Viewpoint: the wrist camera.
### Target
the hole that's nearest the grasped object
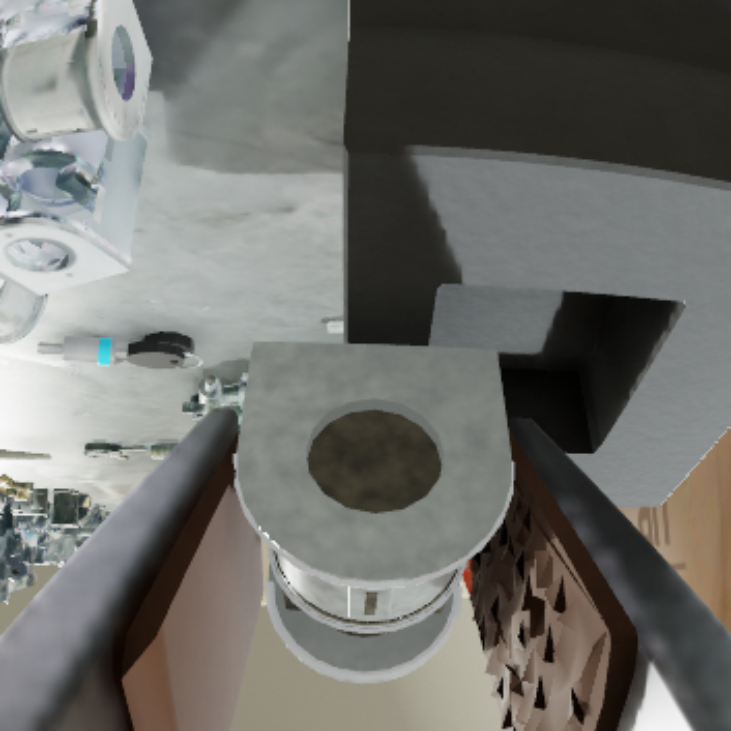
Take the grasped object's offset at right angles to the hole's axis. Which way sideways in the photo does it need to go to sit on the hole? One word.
right
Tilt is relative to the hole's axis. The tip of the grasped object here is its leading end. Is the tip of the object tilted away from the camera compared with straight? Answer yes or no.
yes
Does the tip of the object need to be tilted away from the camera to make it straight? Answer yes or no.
no
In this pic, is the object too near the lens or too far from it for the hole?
Too near
